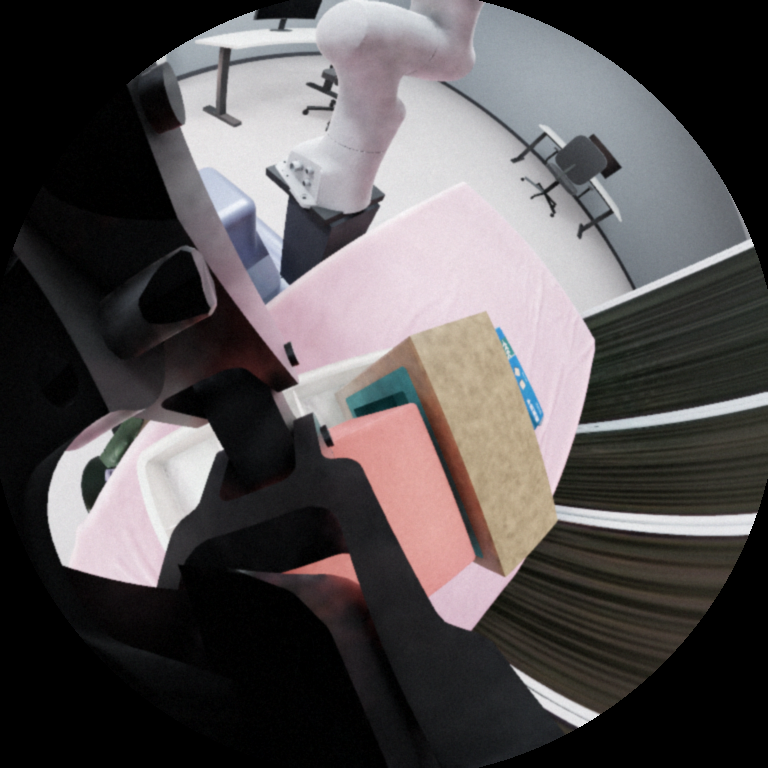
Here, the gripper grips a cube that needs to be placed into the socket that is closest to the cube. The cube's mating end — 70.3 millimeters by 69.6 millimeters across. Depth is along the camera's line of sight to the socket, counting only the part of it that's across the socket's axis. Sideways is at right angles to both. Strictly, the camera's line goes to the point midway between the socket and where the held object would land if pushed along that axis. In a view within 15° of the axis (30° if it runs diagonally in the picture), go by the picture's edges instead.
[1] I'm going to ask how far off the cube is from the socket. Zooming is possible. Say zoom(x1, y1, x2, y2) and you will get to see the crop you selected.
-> zoom(270, 340, 580, 650)
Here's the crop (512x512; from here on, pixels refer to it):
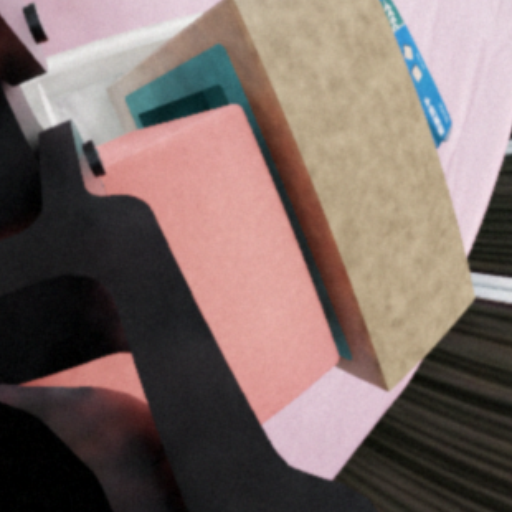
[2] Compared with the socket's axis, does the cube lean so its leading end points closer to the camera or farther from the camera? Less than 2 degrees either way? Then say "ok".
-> Farther
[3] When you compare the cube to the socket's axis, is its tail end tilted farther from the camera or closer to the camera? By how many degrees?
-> Closer, 4 degrees
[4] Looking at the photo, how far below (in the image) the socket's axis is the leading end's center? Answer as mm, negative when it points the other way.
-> 6.9
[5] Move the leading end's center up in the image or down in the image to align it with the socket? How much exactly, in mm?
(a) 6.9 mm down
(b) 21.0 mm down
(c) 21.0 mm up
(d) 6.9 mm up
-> d
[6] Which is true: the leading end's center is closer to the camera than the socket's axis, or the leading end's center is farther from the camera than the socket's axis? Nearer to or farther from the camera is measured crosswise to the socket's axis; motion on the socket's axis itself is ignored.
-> Closer
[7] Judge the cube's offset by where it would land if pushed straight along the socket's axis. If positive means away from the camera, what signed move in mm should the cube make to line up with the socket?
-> +10.9 mm
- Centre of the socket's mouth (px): [215, 208]
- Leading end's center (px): [222, 230]
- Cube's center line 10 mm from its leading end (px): [193, 248]
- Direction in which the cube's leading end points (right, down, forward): [0.82, -0.33, 0.47]
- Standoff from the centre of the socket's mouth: 5.5 mm
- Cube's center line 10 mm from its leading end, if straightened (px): [193, 248]
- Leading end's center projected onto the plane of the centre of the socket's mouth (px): [238, 221]
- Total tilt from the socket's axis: 4 degrees
